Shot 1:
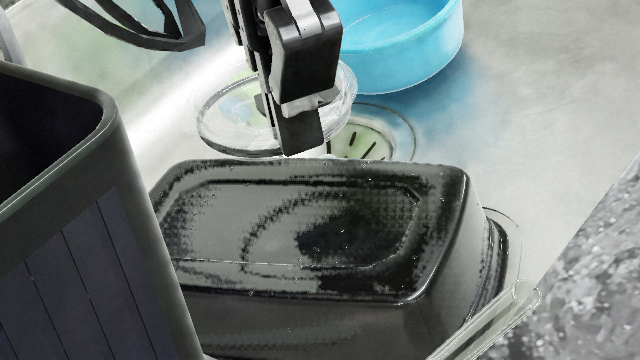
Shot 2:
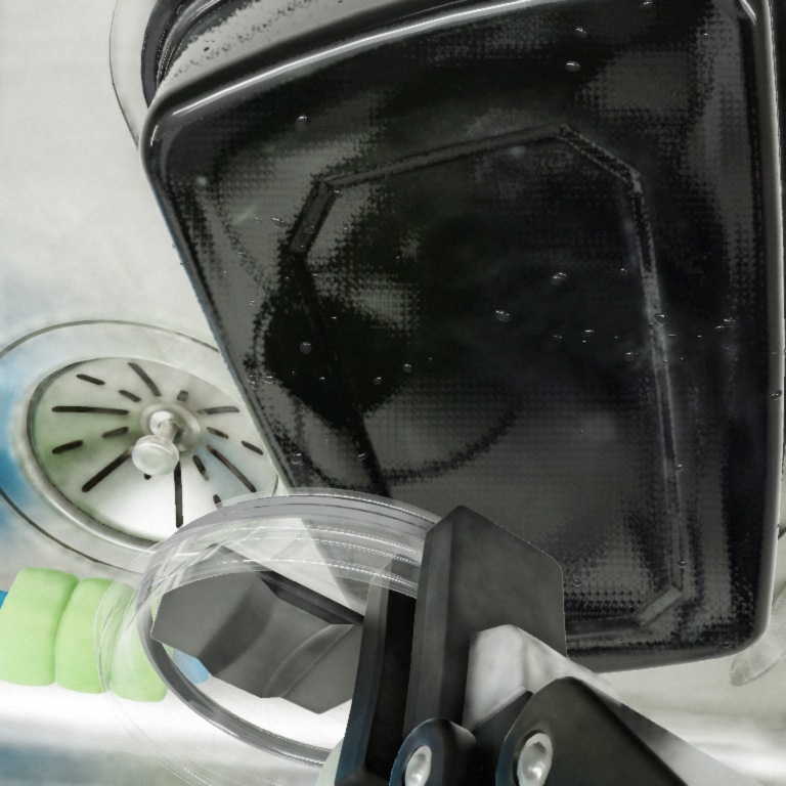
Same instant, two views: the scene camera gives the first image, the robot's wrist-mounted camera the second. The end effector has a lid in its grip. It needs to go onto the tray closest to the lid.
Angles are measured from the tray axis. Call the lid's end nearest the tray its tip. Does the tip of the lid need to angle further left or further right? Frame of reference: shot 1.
Further right
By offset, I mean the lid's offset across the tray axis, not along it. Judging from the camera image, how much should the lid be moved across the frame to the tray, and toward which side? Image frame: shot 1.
11 mm toward the left
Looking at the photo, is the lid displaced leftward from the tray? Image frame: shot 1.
No
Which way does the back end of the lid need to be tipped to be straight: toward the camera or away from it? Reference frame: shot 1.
The back end needs to be tipped toward the camera.
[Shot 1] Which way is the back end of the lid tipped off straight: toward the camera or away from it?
The back end is tipped away from the camera.
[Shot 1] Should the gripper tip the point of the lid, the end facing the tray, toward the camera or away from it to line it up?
Away from it
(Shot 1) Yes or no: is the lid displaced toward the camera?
No
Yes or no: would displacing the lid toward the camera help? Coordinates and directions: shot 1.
Yes
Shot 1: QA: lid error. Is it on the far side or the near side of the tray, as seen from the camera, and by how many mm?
Far side, 38 mm
